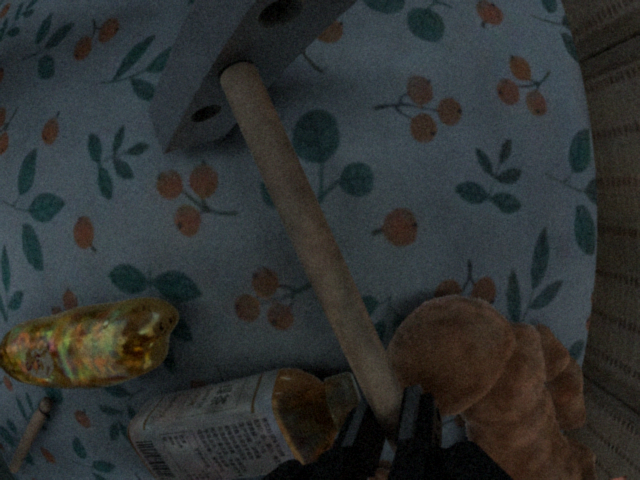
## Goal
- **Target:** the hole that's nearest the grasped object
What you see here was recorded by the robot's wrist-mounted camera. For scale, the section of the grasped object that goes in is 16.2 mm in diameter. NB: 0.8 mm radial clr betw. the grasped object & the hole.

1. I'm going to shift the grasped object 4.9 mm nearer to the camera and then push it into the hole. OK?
No. That move goes the wrong way. Move the grasped object 4.9 mm further from the camera. Then push it straight in.
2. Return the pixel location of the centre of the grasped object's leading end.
[234, 68]
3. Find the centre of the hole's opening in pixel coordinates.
[235, 71]
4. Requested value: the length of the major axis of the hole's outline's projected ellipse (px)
40
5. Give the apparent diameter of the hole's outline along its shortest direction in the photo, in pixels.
18
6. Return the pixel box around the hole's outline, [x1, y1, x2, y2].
[216, 59, 254, 82]
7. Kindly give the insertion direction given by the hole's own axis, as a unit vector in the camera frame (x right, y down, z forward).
[-0.41, -0.91, -0.09]
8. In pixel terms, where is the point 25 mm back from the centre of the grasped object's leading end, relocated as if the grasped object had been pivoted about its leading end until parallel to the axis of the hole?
[256, 116]
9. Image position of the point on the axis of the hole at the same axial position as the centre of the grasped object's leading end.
[236, 73]
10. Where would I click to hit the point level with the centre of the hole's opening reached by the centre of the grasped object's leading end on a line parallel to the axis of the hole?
[233, 66]
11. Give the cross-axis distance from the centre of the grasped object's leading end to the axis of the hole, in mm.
4.9
